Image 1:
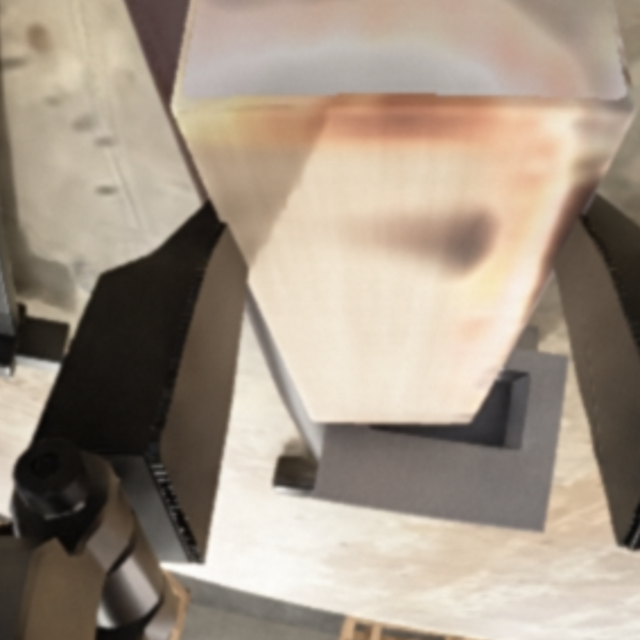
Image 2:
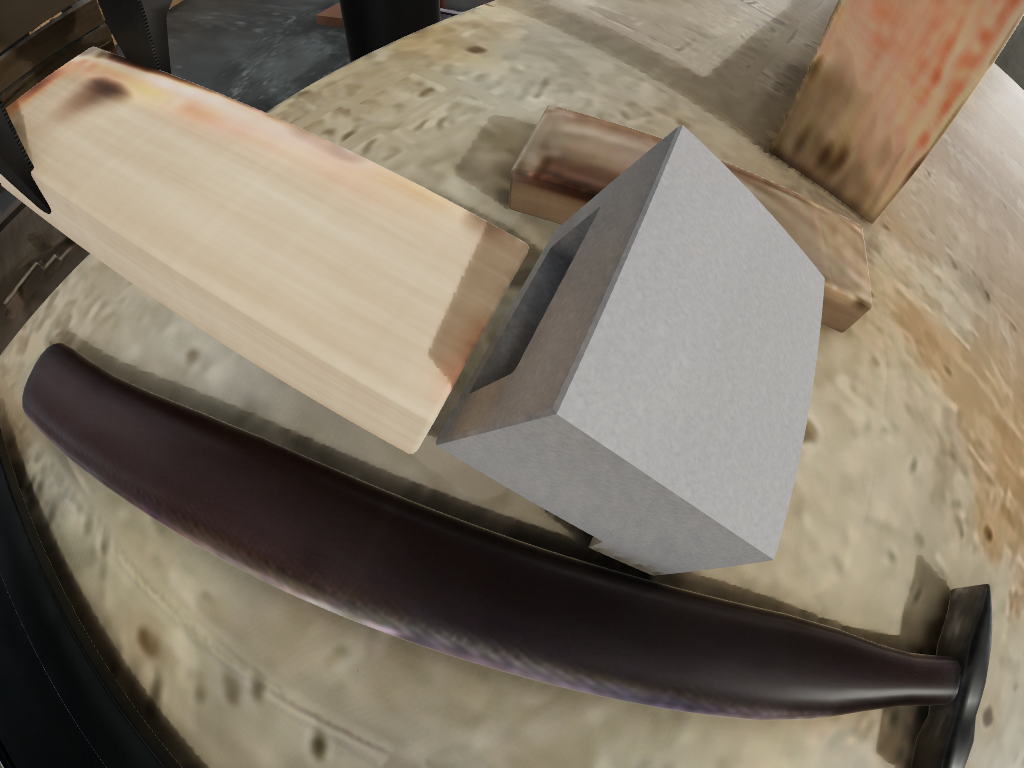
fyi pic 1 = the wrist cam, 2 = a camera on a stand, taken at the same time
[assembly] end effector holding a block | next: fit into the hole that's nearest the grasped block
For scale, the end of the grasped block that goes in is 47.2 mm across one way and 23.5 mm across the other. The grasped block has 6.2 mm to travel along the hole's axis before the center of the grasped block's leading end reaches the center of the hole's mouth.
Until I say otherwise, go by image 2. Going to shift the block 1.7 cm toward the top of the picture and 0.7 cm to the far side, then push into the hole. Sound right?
No. Tilt the block's back end 5° toward the top of the picture and 8° to the near side, pivoting on its leading end. Turn it 9° clockwise, as seen from its back end. Then make that move, and push it straight in.

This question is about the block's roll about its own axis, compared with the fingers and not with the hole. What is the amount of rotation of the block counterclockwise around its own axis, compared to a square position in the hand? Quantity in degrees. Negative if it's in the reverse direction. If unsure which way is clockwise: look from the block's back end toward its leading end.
-2

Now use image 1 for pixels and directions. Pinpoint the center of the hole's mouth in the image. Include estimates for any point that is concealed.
(449, 401)

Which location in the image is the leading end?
(391, 384)

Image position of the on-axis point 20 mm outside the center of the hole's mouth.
(455, 397)

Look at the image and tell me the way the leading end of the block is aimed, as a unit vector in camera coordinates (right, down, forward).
[0.06, 0.39, 0.92]

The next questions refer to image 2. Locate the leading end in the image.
(473, 348)

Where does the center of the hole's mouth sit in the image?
(536, 297)

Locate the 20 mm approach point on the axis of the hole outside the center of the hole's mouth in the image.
(463, 245)

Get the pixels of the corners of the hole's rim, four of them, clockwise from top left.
(551, 247), (601, 204), (513, 372), (468, 394)

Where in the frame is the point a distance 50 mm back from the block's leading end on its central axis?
(278, 239)

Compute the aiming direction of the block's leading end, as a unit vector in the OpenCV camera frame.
[0.87, 0.48, 0.12]

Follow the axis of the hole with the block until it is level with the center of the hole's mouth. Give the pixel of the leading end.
(497, 364)

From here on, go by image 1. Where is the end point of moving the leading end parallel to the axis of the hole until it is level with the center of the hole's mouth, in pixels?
(391, 386)

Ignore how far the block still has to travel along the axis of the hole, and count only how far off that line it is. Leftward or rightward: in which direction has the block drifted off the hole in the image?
Leftward

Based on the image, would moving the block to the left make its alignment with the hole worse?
Yes
